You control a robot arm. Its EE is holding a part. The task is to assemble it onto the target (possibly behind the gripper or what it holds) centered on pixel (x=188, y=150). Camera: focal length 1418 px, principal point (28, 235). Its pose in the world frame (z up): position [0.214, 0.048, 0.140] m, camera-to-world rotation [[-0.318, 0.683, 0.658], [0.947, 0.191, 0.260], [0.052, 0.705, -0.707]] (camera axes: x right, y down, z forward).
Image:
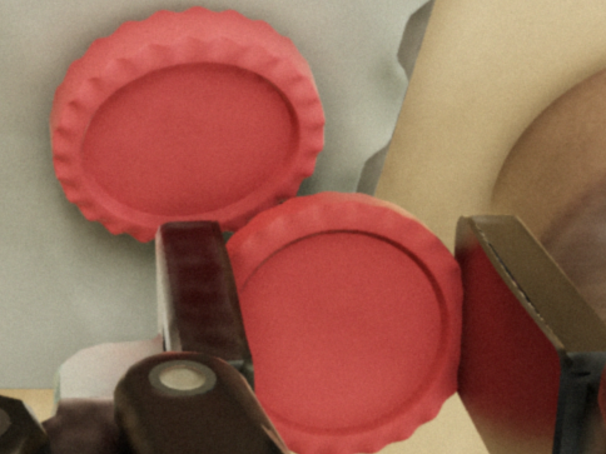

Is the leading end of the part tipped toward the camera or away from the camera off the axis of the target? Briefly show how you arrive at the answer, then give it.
If it were straight, the part would be seen about 50° from end-on
It's seen about 22° from end-on
Its rear end leans 50 - 22 = 28° toward the camera, so its leading end points away from the camera
Answer: Away
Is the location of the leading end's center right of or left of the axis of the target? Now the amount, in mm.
Right, 11.5 mm
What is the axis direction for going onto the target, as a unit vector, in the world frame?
[0.00, 0.00, -1.00]
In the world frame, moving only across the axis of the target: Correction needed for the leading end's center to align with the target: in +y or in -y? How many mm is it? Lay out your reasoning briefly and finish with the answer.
Move right ≈ -11.5 mm, along [-0.56, 0.83, 0.00]
Move away from the camera ≈ -22.5 mm, along [0.83, 0.56, 0.00]
y: -11.5 × 0.83 + -22.5 × 0.56 = -22.1 mm
Answer: -y, 22.1 mm
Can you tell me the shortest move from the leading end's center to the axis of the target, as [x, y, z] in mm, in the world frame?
[-12.1, -22.1, 0.0]
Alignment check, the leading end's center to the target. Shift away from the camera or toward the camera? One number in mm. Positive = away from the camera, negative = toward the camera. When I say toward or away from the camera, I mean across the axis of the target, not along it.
-22.5
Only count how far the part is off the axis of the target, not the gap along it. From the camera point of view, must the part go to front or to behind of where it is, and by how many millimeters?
To front, 22.5 mm
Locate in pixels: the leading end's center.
(328, 317)
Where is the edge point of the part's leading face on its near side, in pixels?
(296, 195)
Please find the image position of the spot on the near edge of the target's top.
(160, 45)
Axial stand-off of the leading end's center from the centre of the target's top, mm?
10.5 mm
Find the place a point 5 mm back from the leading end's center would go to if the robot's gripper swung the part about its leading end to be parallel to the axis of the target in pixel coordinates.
(337, 349)
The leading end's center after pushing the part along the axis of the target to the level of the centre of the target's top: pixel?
(312, 255)
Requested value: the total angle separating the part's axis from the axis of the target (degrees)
29 degrees
